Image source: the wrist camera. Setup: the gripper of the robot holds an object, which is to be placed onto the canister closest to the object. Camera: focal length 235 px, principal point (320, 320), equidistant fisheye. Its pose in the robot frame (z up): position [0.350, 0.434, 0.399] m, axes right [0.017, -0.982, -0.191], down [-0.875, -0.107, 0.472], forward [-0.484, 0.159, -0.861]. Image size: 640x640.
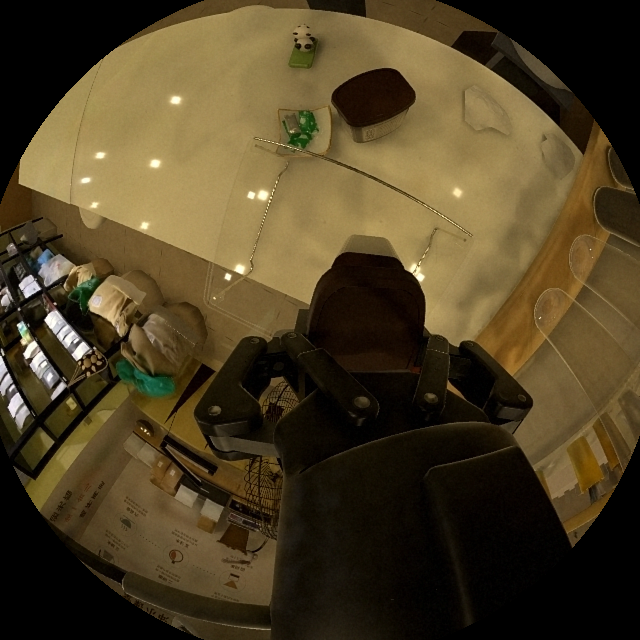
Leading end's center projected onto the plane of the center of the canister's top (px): (364, 311)
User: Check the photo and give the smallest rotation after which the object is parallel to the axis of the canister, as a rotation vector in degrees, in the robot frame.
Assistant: [-11, 3, 0]
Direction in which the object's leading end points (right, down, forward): [0.01, -0.53, 0.85]
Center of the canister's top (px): (364, 311)
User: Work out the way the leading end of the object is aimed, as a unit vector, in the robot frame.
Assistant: [0.05, 0.18, -0.98]
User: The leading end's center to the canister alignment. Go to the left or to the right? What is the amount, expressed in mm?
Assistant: 0.0 mm
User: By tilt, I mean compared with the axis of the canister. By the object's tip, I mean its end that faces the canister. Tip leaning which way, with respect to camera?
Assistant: Toward the camera.
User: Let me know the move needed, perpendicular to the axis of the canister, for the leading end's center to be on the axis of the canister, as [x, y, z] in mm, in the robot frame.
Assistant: [-0.3, 0.0, 0.0]
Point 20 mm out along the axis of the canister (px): (363, 323)
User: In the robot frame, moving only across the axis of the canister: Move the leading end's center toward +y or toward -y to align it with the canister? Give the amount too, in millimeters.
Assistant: 0.0 mm
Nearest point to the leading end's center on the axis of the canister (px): (362, 341)
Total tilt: 11°
